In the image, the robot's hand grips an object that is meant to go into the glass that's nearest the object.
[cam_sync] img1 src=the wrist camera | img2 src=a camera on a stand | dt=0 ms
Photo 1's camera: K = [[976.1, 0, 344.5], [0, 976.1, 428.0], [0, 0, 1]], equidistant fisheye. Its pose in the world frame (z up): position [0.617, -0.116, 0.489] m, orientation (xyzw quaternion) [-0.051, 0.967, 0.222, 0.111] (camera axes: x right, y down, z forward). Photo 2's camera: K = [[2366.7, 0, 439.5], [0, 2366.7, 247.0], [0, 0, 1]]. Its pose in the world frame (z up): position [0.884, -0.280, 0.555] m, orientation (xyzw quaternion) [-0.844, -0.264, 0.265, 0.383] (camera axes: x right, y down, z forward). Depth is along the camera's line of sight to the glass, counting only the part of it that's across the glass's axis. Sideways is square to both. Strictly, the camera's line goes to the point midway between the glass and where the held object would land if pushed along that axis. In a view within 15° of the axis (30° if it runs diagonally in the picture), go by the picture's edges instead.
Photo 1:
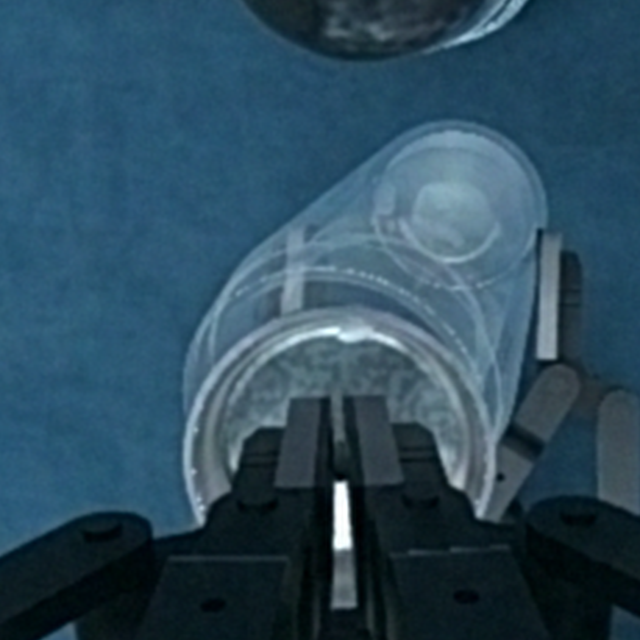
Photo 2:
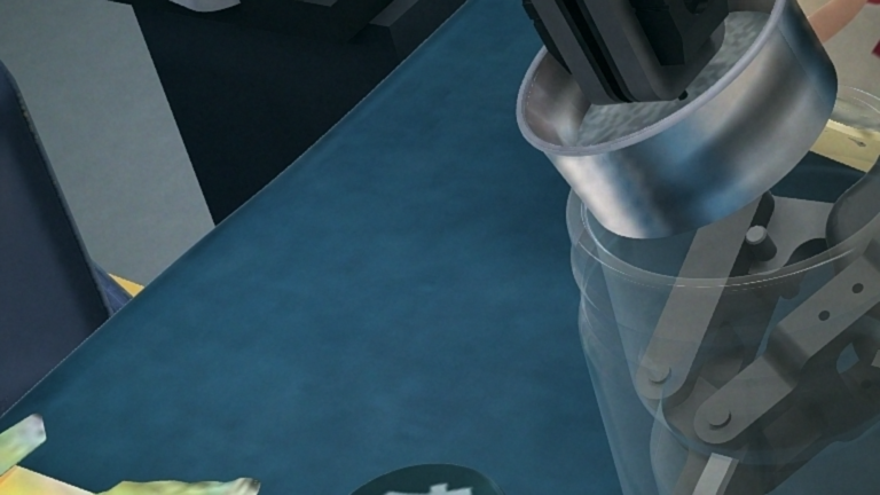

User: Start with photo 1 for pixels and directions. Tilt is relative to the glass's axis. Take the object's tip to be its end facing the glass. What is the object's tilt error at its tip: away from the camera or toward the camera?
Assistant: The tip is off by 17° away from the camera.

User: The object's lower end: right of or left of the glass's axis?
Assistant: Right

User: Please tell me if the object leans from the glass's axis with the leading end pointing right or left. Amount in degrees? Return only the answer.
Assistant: Left, 7°

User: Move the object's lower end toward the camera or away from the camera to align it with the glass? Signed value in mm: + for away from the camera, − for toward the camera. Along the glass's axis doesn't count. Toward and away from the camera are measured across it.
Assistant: 3

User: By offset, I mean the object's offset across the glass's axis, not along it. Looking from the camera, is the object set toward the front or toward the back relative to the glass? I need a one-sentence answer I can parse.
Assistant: It is set toward the front.
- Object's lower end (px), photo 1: (339, 431)
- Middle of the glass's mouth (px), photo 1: (330, 416)
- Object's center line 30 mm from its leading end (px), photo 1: (339, 479)
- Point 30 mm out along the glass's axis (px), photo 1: (285, 490)
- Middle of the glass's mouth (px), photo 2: (741, 177)
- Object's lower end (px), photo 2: (710, 137)
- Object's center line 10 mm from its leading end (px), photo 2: (682, 94)
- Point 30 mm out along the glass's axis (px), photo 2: (709, 29)
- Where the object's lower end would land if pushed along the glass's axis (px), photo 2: (719, 176)
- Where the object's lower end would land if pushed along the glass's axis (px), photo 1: (349, 412)

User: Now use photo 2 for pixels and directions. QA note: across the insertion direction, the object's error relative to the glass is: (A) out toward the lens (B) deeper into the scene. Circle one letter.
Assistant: B

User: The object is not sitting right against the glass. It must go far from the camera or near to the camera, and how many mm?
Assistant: Near to the camera, by 2 mm.
